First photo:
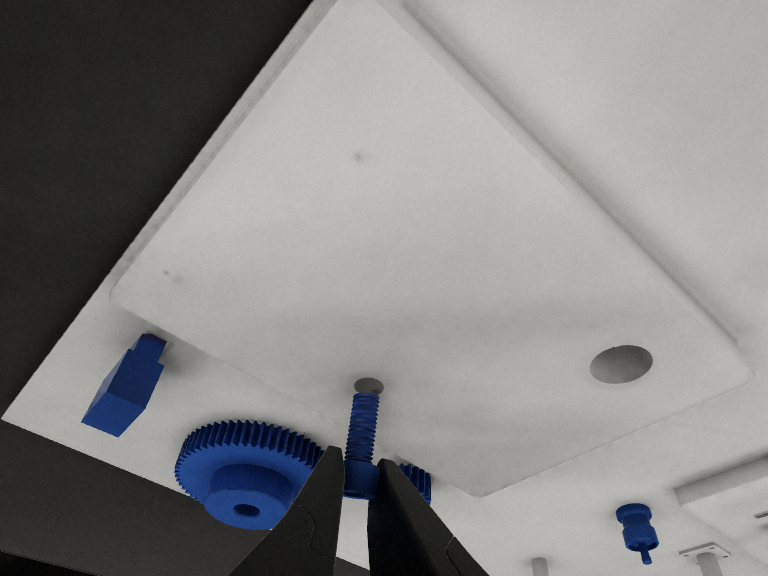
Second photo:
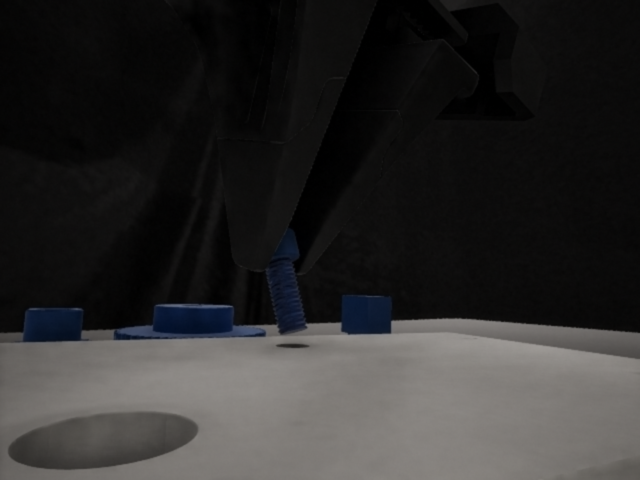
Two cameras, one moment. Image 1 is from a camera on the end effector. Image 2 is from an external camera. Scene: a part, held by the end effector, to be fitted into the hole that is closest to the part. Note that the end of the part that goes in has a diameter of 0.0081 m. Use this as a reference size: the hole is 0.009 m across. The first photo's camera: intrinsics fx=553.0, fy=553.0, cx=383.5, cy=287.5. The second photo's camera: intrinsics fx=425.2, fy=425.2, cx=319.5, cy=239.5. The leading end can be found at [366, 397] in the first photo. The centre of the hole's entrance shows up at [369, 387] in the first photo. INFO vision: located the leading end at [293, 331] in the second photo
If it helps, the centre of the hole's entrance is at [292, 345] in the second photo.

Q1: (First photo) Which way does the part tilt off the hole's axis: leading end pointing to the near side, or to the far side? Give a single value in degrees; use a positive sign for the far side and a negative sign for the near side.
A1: -17.7
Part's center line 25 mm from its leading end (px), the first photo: [355, 482]
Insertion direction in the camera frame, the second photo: [-0.02, 0.99, -0.12]
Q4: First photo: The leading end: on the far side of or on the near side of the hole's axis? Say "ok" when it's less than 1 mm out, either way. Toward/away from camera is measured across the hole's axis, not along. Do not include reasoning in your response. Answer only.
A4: ok
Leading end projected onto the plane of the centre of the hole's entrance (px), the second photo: [293, 345]
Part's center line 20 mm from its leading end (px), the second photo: [278, 262]
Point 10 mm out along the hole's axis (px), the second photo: [293, 308]
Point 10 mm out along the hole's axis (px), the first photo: [366, 414]
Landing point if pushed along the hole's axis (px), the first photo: [367, 387]
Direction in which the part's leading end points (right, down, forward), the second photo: [0.23, 0.93, -0.29]
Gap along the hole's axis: 4 mm
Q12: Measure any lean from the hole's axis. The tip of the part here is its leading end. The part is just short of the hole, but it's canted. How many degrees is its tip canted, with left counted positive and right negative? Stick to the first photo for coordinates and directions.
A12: -2.2°
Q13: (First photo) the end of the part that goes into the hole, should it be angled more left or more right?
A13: left
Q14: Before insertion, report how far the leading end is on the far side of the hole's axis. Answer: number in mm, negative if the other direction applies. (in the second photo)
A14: 0
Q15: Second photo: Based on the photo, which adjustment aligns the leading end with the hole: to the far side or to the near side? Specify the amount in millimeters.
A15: 0 mm
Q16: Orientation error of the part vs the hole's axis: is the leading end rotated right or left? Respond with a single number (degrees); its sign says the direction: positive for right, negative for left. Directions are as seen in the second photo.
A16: 14.0
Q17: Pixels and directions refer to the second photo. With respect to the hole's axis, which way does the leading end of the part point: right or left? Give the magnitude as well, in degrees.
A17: Right, 14.0°
